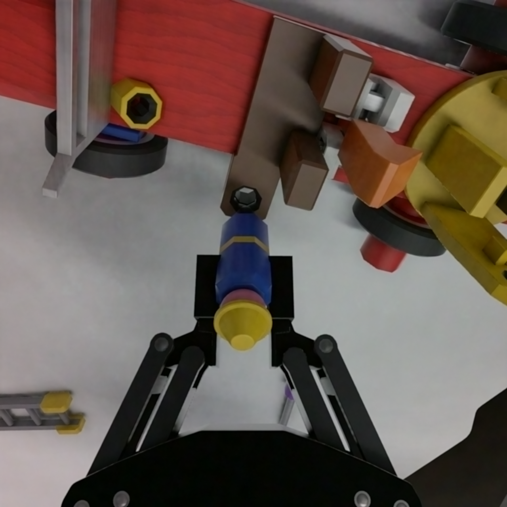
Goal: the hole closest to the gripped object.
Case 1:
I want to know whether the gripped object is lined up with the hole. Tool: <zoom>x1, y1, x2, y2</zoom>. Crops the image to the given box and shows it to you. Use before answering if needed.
<zoom>190, 180, 290, 280</zoom>
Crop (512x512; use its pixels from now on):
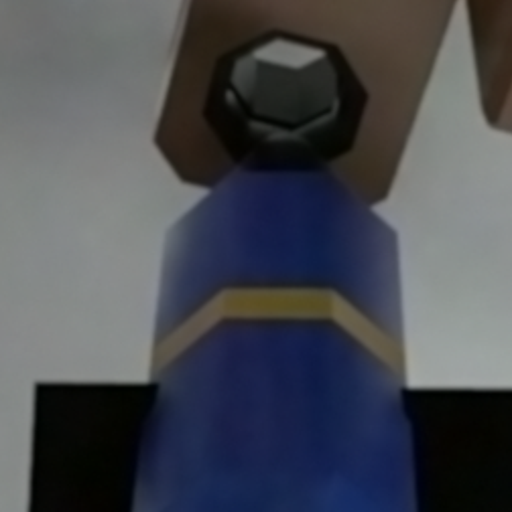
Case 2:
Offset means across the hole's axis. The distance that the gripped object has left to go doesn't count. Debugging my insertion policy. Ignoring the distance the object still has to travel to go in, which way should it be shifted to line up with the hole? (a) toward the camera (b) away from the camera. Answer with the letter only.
a
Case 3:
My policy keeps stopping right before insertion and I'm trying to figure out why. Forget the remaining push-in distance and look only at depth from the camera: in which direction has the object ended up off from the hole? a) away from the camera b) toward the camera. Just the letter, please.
a
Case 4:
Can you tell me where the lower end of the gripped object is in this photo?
(284, 157)
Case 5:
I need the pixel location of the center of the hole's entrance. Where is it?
(285, 105)
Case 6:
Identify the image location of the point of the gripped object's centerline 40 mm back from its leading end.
(276, 482)
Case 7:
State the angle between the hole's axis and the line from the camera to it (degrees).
27.8°
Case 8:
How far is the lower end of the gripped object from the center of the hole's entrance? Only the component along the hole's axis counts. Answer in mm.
2 mm
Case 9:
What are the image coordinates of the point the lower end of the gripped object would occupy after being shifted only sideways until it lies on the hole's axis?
(284, 120)
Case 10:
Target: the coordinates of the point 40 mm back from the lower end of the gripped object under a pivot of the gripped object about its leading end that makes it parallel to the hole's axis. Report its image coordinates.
(274, 483)
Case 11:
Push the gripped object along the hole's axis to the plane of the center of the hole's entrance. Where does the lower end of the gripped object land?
(284, 142)
